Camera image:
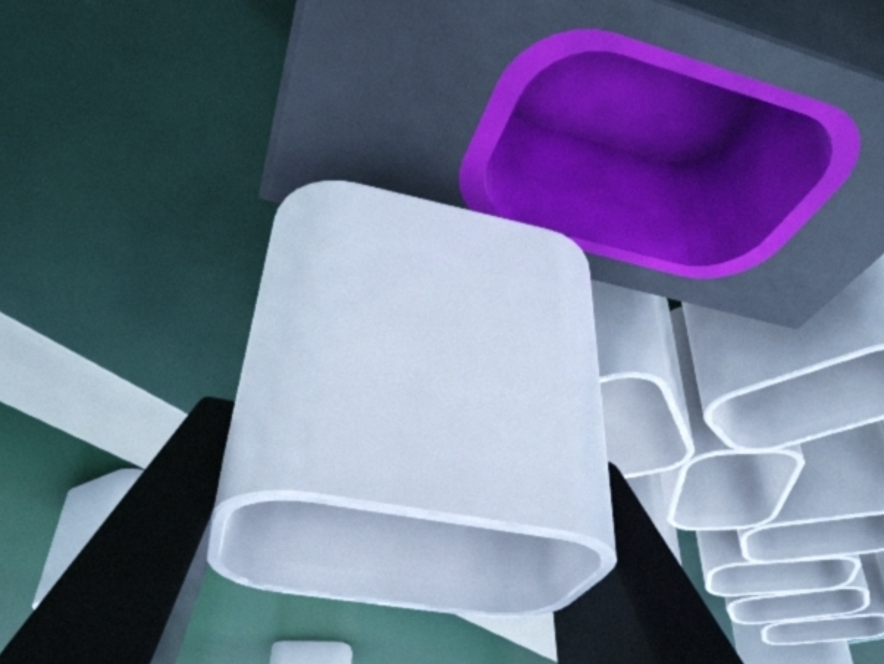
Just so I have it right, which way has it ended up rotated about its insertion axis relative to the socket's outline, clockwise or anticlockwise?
Anticlockwise
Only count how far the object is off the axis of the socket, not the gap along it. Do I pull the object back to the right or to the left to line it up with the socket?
right
